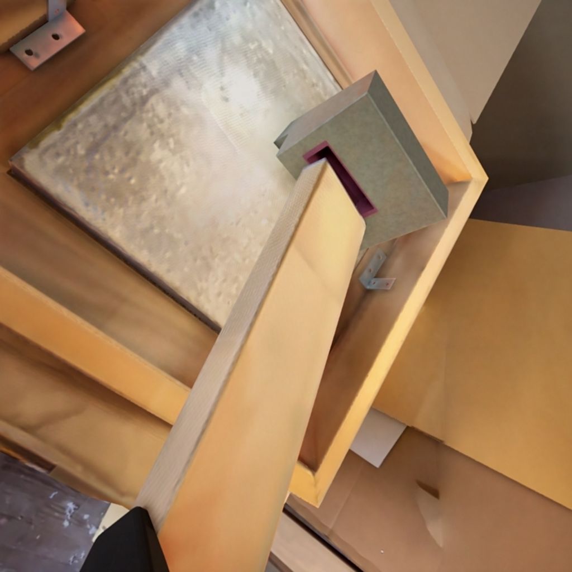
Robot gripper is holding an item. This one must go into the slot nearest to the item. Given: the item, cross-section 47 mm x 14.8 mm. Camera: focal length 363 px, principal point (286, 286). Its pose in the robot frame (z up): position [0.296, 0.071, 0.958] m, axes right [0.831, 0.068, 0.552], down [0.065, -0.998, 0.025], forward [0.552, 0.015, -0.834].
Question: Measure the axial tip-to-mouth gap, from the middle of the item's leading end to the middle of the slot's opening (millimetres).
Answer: 15 mm
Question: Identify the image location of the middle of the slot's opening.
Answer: (341, 184)
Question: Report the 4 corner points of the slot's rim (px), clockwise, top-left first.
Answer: (306, 159), (327, 145), (374, 208), (353, 218)
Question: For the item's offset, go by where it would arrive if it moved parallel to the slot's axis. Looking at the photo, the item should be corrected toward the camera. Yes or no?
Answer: No
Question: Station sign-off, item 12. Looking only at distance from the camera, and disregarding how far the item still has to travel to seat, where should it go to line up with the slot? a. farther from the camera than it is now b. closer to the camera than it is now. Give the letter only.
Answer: a
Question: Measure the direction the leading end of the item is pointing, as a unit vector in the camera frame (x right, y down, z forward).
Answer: [0.31, -0.74, 0.59]
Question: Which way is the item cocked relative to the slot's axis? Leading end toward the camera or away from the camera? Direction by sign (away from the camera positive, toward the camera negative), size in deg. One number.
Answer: -0.3
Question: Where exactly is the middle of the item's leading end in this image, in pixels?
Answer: (336, 196)
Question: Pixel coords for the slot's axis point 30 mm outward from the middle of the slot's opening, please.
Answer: (329, 216)
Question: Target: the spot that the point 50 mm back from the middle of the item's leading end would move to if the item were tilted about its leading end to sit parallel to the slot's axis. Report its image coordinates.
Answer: (313, 260)
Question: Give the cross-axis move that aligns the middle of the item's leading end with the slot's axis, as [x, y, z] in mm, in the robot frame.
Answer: [1.1, -1.6, -1.7]
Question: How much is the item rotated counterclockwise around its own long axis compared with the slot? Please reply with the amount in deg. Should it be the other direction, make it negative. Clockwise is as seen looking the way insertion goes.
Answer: -6.5
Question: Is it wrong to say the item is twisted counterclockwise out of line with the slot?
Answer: Yes
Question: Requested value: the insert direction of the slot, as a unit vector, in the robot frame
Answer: [0.53, 0.77, -0.35]
